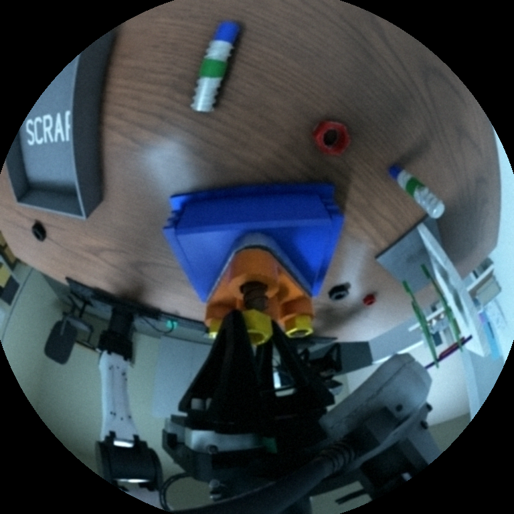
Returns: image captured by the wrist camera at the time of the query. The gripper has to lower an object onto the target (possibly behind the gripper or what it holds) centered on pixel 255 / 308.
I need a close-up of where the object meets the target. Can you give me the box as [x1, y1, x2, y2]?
[200, 280, 300, 380]
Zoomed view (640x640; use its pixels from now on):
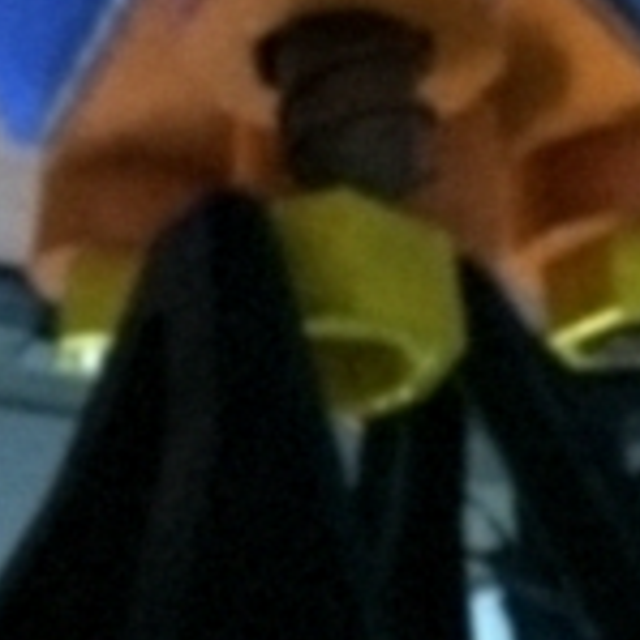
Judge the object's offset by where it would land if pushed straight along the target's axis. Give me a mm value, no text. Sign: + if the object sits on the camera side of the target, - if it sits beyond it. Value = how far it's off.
-6
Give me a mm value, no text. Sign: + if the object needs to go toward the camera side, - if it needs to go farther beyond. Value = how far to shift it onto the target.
6
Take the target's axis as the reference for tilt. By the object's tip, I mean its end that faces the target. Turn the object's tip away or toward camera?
toward
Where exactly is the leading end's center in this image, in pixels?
(313, 258)
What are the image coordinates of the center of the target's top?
(358, 181)
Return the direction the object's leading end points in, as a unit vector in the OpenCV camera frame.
[-0.08, -0.66, 0.74]
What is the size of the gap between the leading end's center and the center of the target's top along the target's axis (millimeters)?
8 mm
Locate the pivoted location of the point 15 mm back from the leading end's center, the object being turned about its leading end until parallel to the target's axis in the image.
(314, 374)
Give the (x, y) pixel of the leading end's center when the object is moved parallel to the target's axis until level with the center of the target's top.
(312, 203)
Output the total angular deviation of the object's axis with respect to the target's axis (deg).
7°
